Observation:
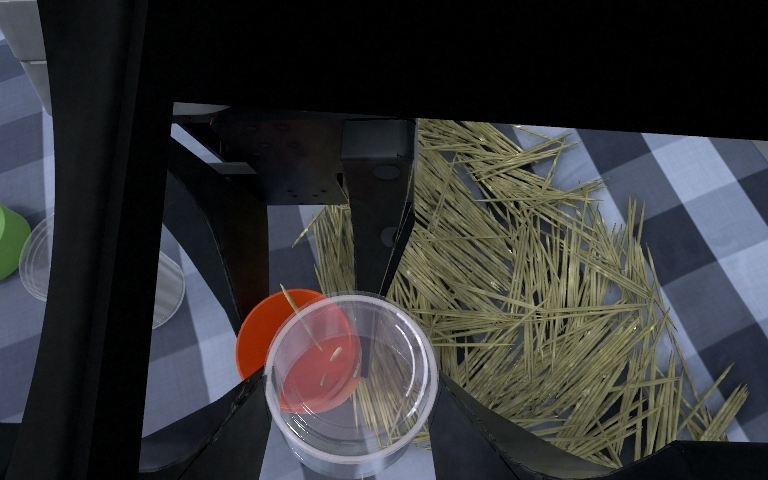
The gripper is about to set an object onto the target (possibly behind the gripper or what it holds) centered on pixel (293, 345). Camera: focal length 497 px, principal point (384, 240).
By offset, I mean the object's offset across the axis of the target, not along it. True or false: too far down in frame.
True

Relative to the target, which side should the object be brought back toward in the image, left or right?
Left

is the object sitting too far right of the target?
yes

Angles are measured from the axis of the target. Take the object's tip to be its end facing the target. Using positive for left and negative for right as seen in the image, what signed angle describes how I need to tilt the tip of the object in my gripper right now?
-8.7°

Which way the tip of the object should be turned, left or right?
It should be turned to the right.

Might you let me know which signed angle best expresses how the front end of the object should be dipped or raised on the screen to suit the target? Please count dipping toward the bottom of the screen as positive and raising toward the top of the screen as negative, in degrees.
-12.4°

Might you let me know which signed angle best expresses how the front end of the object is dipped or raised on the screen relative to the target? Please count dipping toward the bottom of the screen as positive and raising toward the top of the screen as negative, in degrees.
+12.4°

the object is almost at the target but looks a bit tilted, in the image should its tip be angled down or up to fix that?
its tip should be angled up.
